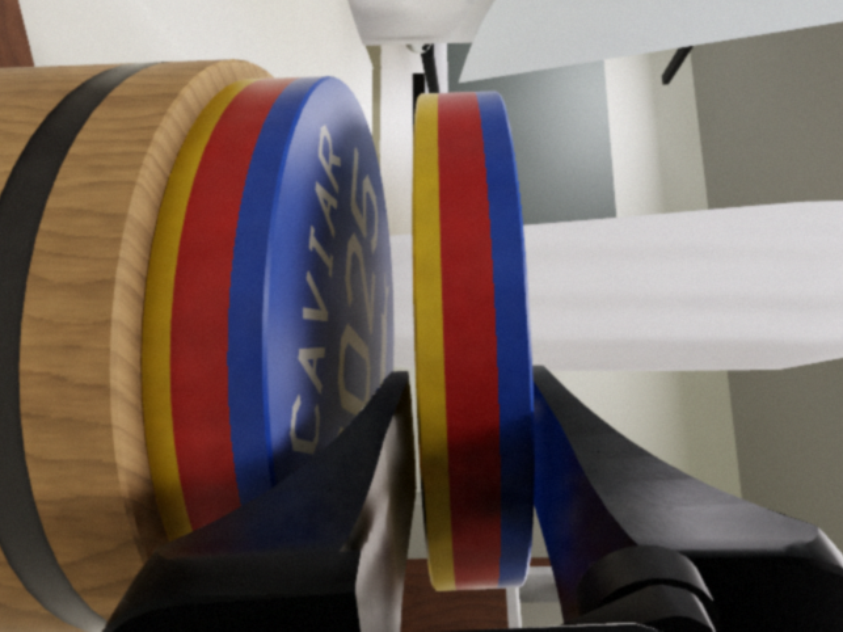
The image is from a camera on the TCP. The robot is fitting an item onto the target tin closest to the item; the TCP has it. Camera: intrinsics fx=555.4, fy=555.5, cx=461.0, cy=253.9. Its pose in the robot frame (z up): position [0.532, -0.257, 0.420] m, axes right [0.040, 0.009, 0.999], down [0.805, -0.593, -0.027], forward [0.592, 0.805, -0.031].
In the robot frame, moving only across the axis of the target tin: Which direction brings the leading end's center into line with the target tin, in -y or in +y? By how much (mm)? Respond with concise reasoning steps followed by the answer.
Move down in the image ≈ -1.0 mm, along [0.72, -0.69, 0.00]
Move away from the camera ≈ -9.5 mm, along [0.69, 0.72, 0.00]
y: -1.0 × -0.69 + -9.5 × 0.72 = -6.2 mm
Answer: 6.2 mm -y
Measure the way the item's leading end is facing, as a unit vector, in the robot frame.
[-0.02, -0.04, -1.00]
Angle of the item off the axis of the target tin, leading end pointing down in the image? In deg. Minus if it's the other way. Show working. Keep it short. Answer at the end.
Leading end at (430, 328)
20 mm back along its center line: (501, 325)
If it were straight, that would be at (501, 326)
The difference has a component of 1.2 px up in the image
At about 3.55 px/mm, that's 1.2 / 3.55 = 0.3 mm
Its rear end leans asin(0.3 / 20) = 1° that way, so its leading end points down in the image
Answer: 1
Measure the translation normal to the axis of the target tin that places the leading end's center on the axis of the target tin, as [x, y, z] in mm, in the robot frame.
[-7.3, -6.2, 0.0]
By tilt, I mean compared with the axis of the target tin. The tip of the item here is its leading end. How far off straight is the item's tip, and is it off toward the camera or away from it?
2°, toward the camera
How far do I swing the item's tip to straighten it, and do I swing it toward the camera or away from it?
2°, away from the camera
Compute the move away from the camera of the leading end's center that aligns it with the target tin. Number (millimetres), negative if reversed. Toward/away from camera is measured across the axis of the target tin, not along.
-9.5
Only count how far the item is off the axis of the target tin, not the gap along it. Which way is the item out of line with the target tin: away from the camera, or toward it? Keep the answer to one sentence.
It is out of line away from the camera.
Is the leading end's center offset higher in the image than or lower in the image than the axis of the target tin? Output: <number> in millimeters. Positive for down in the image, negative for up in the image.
1.0
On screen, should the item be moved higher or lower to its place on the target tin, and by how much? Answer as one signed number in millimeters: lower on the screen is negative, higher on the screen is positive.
+1.0 mm
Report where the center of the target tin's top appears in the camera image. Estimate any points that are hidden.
(357, 326)
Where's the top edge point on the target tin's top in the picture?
(357, 97)
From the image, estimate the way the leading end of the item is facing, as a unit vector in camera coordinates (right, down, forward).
[-1.00, 0.04, -0.01]
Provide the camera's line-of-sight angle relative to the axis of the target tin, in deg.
78
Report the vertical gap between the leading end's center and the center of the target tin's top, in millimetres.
18.9
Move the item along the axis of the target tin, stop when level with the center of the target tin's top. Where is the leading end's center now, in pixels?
(364, 329)
